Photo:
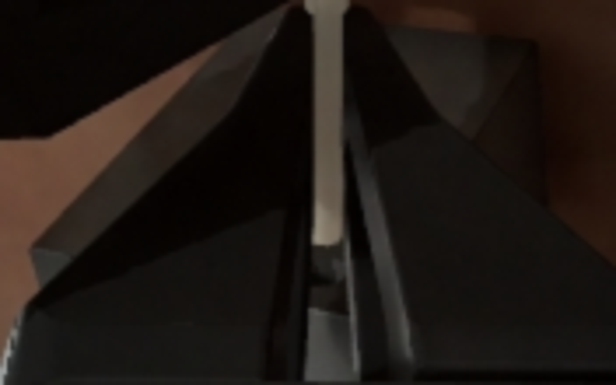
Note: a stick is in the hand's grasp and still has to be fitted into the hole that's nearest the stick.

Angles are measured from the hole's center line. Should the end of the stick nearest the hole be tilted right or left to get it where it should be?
right

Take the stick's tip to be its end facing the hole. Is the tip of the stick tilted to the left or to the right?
The tip is tilted to the left.

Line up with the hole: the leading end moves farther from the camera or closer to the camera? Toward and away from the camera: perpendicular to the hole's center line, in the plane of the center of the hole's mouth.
closer

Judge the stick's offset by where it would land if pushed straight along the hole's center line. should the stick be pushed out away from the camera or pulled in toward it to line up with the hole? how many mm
pulled in toward the camera, 4.0 mm
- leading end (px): [323, 236]
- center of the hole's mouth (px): [322, 272]
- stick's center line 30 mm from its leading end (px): [326, 41]
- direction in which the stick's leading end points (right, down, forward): [0.02, 0.85, 0.53]
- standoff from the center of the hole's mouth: 2.5 mm
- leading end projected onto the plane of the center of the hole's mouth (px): [326, 251]
